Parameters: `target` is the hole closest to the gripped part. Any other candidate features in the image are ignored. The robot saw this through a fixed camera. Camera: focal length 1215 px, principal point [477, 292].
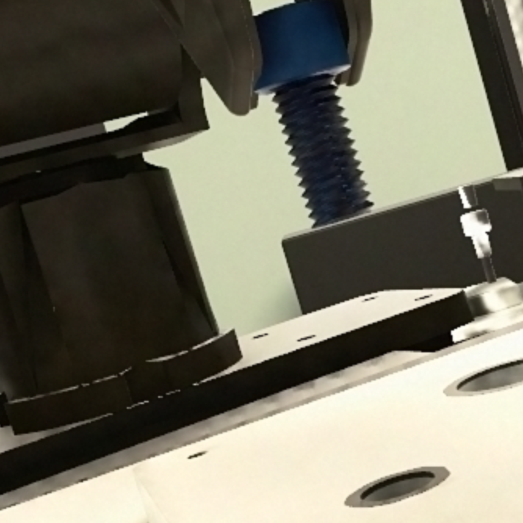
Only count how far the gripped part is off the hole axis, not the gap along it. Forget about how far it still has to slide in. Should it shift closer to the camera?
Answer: Yes
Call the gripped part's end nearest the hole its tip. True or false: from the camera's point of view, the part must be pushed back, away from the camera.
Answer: False
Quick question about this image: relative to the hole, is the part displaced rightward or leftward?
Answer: It's displaced rightward.
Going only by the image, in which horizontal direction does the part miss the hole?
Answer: Rightward
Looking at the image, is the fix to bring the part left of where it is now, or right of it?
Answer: The fix is to bring it left.
